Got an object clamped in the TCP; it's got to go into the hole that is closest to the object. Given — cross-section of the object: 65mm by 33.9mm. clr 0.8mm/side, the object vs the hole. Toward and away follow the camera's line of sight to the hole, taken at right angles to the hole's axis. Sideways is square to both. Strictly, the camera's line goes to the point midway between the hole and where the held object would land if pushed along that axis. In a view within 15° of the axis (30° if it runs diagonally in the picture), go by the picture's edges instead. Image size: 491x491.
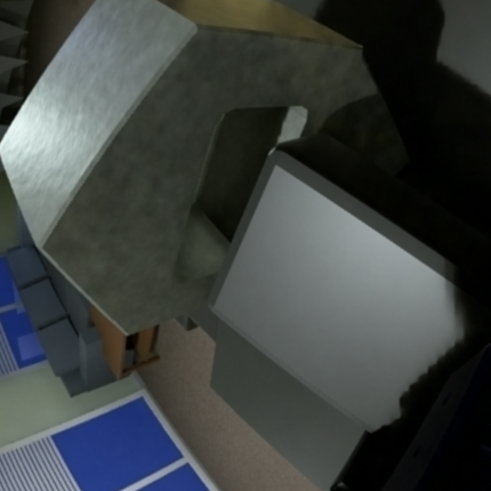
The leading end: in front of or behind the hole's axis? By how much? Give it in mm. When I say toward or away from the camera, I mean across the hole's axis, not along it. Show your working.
Leading end at [258, 218], hole at [236, 201]
Gap along the axis ≈ 4.4 mm
Pushed straight in, it lands at [250, 210]
Its miss has a component of 15.8 px away from the viewer
Scale that way ≈ 1.64 px/mm
Offset = 15.8 / 1.64 = 9.6 mm
So: behind, 9.6 mm
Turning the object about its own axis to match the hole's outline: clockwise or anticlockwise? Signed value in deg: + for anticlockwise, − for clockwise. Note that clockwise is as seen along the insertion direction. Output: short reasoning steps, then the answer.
Across its leading end, its midline runs from [228, 285] to [295, 135]
Matched to the hole, that would run from [232, 282] to [291, 136]
So it's rolled about 5° clockwise
So: 5
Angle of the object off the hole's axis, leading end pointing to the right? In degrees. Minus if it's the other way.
-9
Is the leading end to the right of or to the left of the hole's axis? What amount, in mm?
right, 1.3 mm
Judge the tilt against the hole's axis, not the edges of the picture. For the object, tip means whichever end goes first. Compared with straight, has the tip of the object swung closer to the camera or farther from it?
closer
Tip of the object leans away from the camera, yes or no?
No
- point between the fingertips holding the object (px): [463, 353]
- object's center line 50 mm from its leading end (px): [386, 309]
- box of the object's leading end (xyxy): [201, 129, 317, 303]
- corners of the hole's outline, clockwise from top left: [220, 109], [312, 105], [247, 261], [168, 288]
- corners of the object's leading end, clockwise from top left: [268, 142], [317, 129], [252, 269], [201, 303]
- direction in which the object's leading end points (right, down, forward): [-0.77, -0.54, 0.33]
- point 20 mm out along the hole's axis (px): [277, 243]
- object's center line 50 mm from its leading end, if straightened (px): [368, 328]
